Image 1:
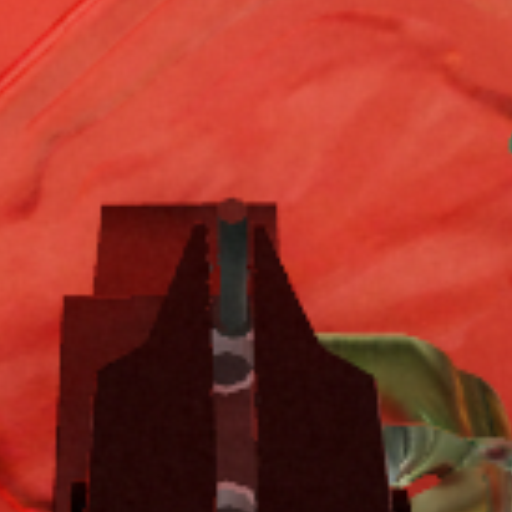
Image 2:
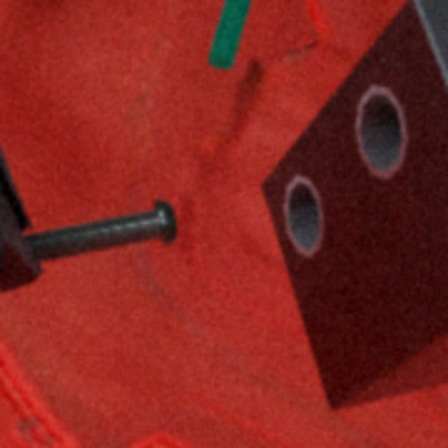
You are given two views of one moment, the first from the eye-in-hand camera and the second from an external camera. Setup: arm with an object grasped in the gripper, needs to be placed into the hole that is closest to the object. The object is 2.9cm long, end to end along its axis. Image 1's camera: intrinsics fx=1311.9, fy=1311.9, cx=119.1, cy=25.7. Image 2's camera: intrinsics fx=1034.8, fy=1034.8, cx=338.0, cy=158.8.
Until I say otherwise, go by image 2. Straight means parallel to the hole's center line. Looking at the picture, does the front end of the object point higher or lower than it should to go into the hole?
higher
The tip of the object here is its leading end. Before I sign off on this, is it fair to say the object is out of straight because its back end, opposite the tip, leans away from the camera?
Yes
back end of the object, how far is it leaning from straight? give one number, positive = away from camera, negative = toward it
+14°
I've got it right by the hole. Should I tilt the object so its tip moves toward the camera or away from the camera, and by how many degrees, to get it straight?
Tip away from the camera, 14°
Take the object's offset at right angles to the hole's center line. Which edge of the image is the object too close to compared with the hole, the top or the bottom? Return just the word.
top
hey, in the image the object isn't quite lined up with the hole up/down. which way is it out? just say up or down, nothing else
up
